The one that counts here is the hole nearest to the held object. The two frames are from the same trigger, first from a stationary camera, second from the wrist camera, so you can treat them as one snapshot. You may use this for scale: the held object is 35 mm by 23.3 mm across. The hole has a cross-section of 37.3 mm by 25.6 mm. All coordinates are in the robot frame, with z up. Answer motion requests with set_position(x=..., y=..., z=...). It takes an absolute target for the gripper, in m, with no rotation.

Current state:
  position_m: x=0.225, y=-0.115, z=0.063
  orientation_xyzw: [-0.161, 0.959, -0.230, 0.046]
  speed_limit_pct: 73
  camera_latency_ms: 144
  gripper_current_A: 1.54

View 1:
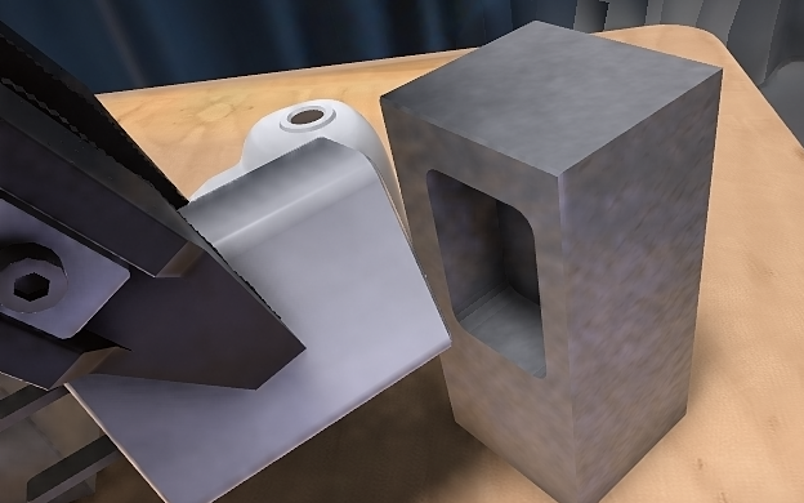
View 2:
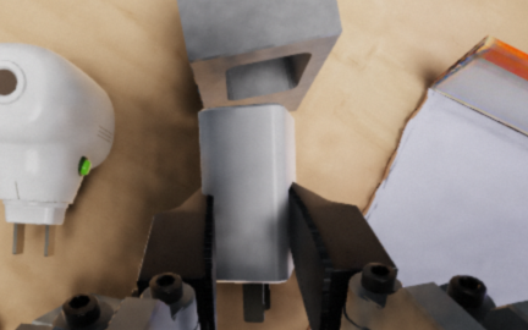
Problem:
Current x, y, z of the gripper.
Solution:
x=0.225, y=-0.115, z=0.063
